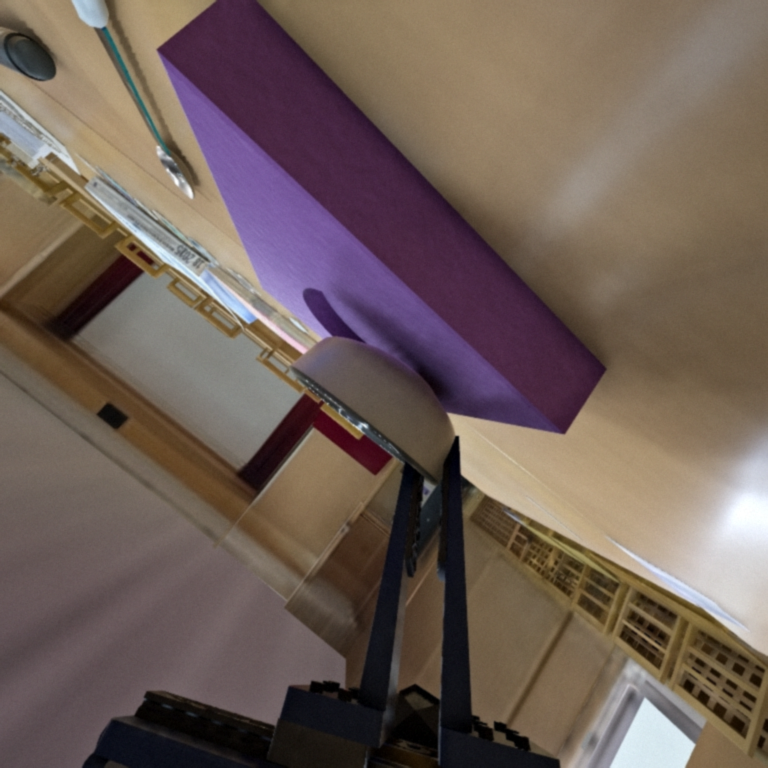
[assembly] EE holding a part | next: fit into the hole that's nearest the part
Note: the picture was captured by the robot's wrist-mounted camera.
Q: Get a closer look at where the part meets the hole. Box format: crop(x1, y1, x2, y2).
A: crop(100, 110, 550, 560)
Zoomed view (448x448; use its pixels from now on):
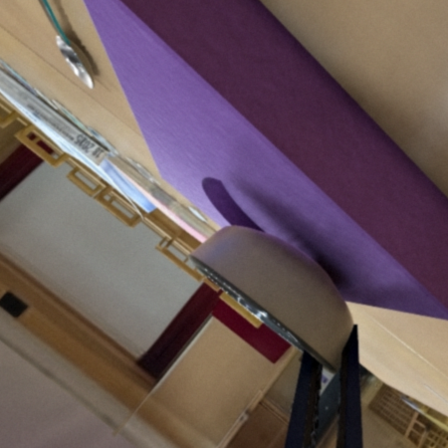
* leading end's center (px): (298, 263)
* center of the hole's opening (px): (262, 235)
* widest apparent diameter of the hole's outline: 158 px
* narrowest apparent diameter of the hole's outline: 36 px
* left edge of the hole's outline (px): (200, 185)
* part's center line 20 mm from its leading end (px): (275, 293)
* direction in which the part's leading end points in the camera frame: [0.61, -0.77, 0.19]
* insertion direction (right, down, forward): [0.61, -0.77, 0.16]
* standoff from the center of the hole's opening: 1.6 mm
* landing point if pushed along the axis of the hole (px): (300, 261)
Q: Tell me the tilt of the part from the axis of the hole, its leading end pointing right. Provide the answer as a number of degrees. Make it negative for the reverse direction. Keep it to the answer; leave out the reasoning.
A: 0
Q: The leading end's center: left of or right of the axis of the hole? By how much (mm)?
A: 24.5 mm right
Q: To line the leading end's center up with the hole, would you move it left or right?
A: left
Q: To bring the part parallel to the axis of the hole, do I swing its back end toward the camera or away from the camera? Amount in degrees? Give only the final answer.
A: 1° away
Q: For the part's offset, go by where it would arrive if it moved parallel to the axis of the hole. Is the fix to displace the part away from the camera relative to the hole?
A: Yes
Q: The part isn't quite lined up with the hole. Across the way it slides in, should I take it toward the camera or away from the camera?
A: away
